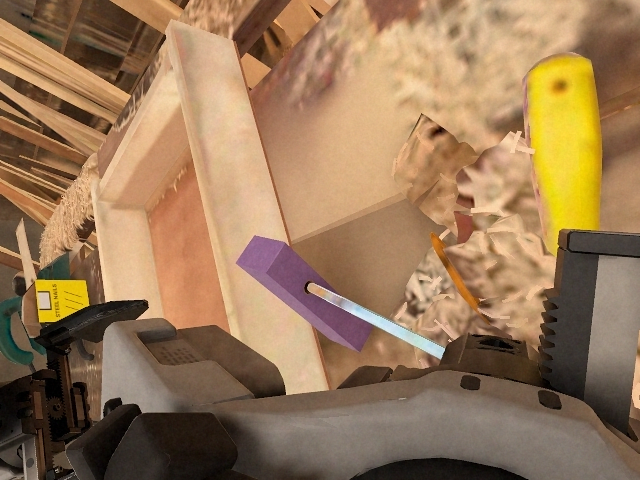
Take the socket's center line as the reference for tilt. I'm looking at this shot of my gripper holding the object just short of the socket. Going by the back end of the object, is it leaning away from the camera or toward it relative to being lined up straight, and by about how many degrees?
Toward the camera, 18°

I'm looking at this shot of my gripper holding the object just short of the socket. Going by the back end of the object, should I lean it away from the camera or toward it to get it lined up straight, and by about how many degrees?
Away from the camera, 18°
